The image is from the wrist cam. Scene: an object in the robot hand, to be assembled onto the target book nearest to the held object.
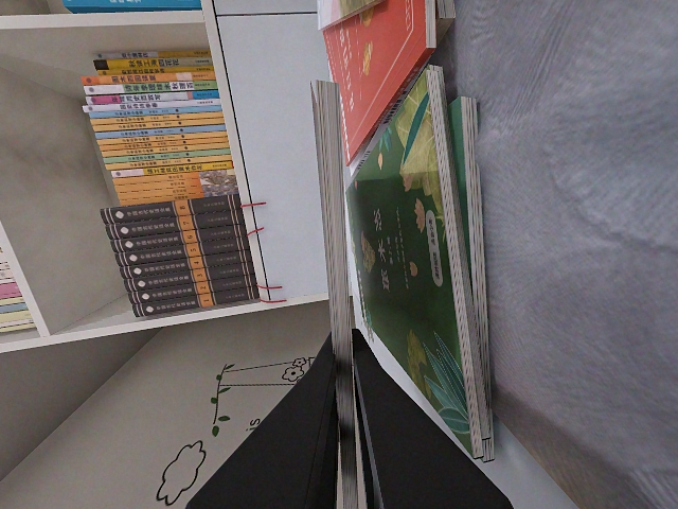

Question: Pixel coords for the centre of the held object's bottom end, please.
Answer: (347, 270)

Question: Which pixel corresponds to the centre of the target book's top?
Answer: (377, 259)

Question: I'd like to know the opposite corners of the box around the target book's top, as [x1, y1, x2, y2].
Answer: [345, 66, 473, 461]

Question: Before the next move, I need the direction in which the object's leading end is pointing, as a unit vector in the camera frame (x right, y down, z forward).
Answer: [1.00, -0.05, -0.03]

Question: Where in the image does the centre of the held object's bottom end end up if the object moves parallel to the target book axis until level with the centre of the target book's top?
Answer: (383, 265)

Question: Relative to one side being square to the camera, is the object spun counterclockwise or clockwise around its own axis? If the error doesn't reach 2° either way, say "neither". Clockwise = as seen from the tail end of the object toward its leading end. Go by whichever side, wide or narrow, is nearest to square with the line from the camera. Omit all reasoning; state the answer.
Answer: clockwise

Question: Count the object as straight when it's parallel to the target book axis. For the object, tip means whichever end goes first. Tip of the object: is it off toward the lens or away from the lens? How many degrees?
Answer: Toward the lens, 8°

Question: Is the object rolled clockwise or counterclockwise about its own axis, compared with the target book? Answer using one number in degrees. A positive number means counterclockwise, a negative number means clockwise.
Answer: -8

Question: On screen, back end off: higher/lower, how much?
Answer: Higher, 6°

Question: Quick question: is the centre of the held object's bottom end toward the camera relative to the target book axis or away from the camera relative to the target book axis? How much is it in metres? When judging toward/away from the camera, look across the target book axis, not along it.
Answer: Unclear from this view: probably between 0.0210 m toward and 0.0050 m toward. I'd look again from closer, or from another side.
